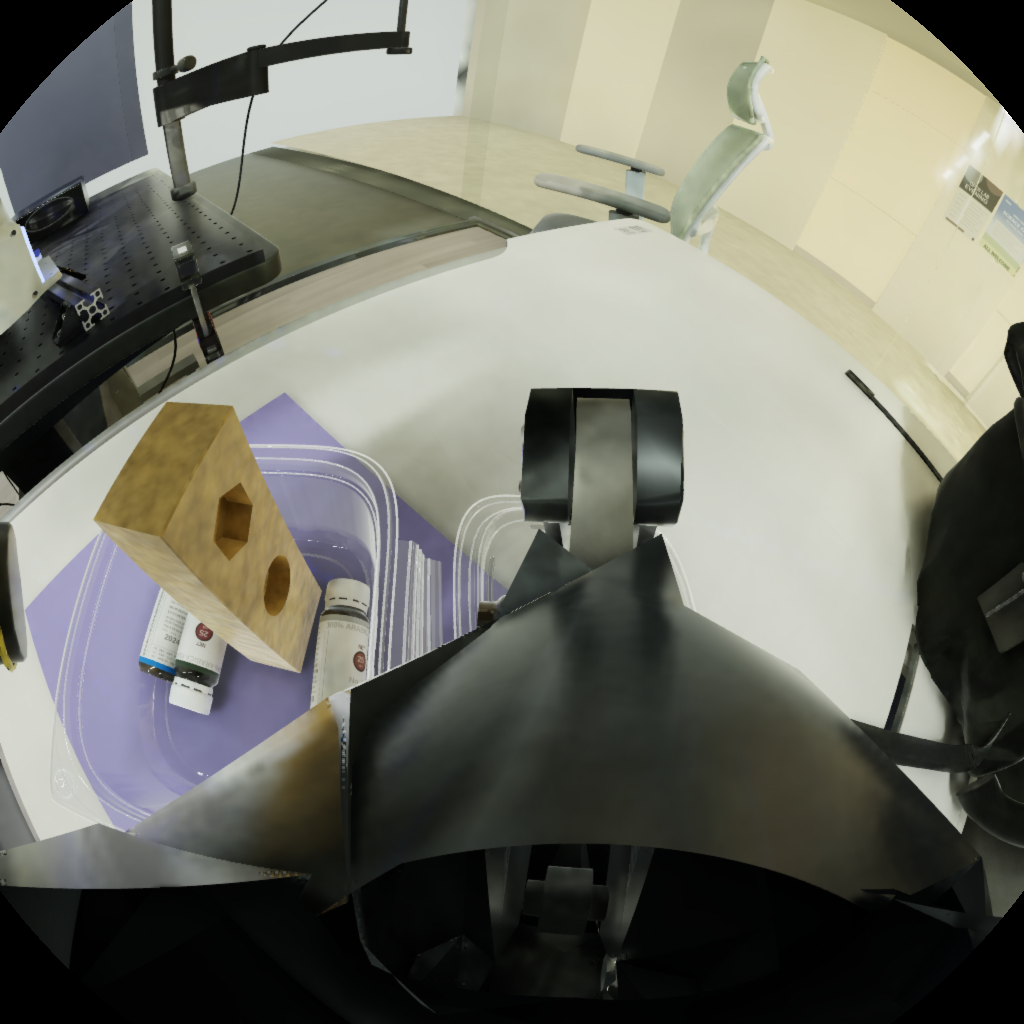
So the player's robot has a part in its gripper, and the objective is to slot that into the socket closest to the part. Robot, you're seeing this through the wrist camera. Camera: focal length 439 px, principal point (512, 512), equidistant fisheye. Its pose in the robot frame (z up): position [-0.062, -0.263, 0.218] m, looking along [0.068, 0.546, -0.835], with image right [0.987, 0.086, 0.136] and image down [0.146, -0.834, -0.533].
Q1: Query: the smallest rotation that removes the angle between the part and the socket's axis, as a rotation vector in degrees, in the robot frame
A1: [0, 8, -1]
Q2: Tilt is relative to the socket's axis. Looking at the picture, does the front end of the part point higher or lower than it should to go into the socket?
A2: lower
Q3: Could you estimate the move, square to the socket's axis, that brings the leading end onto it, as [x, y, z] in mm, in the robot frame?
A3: [0.0, 0.5, 4.9]
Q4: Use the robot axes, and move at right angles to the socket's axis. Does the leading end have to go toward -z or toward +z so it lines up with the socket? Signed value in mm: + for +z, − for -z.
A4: 4.9
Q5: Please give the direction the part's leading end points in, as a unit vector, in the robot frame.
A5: [-0.99, -0.04, -0.14]
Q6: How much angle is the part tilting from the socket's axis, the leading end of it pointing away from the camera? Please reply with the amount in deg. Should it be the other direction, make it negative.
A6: 7.2
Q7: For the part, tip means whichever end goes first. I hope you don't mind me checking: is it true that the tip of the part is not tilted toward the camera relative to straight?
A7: Yes
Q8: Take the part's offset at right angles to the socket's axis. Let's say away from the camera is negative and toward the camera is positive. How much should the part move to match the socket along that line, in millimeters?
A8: +4.5 mm
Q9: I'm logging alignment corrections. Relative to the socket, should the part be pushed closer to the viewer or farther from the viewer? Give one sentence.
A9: It should be pushed closer to the viewer.
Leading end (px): (479, 624)
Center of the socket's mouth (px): (277, 585)
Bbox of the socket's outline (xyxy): [263, 554, 290, 616]
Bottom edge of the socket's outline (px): (273, 616)
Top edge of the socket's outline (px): (283, 554)
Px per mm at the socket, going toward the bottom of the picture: 2.5
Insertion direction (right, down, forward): [-0.99, -0.14, -0.07]
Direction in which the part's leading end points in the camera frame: [-1.00, -0.04, 0.03]
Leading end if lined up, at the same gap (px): (480, 619)
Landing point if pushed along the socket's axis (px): (281, 591)
